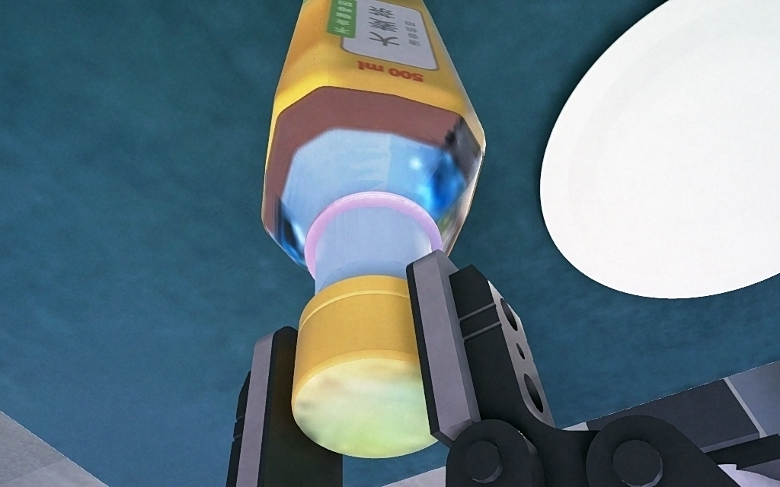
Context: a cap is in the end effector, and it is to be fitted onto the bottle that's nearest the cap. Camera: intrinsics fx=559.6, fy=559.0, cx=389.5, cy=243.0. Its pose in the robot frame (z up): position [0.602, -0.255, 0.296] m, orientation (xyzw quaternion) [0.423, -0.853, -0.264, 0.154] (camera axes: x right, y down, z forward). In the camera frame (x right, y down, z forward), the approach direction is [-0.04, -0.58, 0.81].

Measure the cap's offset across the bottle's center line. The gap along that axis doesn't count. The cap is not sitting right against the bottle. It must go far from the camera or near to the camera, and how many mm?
Near to the camera, by 2.1 mm.
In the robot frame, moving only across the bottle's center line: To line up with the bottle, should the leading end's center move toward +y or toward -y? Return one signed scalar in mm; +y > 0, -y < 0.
-1.6
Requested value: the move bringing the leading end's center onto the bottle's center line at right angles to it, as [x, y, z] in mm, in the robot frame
[1.5, -1.6, 0.0]
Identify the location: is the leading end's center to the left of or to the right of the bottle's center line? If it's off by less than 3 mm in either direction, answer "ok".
ok
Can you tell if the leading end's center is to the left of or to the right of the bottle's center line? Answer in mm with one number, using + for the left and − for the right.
0.4
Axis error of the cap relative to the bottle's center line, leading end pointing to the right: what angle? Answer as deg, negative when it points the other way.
1
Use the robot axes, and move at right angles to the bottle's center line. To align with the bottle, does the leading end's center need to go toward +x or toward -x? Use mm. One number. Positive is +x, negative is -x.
1.5
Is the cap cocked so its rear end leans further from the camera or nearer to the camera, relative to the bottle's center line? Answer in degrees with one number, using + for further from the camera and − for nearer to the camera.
2
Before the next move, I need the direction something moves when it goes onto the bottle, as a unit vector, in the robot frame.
[0.00, 0.00, -1.00]
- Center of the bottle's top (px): (376, 307)
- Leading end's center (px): (374, 330)
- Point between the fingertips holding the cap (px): (371, 340)
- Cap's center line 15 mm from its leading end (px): (374, 388)
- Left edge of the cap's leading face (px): (299, 331)
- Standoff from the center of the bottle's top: 5.0 mm
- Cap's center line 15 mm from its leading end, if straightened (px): (376, 385)
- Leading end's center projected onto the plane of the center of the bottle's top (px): (374, 314)
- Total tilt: 3°
